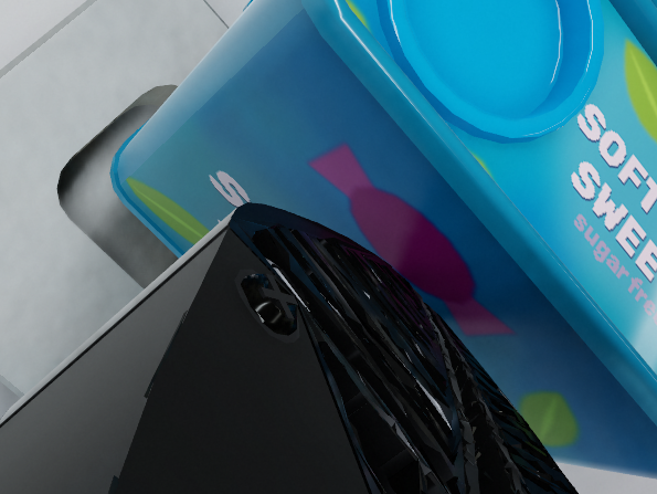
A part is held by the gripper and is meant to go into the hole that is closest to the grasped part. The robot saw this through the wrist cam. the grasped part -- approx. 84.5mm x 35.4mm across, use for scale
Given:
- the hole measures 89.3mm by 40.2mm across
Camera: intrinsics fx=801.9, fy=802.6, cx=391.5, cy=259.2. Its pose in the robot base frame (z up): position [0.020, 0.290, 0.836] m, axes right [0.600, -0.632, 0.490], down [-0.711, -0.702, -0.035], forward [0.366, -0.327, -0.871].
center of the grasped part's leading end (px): (296, 261)
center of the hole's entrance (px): (249, 269)
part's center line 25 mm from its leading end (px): (346, 248)
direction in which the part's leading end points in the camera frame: [-0.49, 0.11, 0.87]
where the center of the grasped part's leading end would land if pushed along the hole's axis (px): (268, 264)
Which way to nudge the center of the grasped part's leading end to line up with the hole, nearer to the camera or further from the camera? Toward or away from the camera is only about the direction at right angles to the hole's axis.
nearer
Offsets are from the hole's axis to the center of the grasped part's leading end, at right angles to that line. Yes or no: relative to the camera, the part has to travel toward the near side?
Yes
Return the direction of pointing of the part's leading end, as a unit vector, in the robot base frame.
[-0.05, -0.05, -1.00]
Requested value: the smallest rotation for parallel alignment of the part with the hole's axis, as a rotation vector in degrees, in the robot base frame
[3, -3, 0]
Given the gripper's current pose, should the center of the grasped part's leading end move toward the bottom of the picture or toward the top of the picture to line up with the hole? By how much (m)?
down, 0.0009 m
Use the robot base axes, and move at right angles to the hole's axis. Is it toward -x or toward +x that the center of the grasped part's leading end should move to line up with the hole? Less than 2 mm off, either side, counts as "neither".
-x
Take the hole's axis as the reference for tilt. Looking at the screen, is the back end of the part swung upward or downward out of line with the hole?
upward
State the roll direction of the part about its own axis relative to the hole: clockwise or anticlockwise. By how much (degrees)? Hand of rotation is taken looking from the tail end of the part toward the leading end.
clockwise, 1 degree
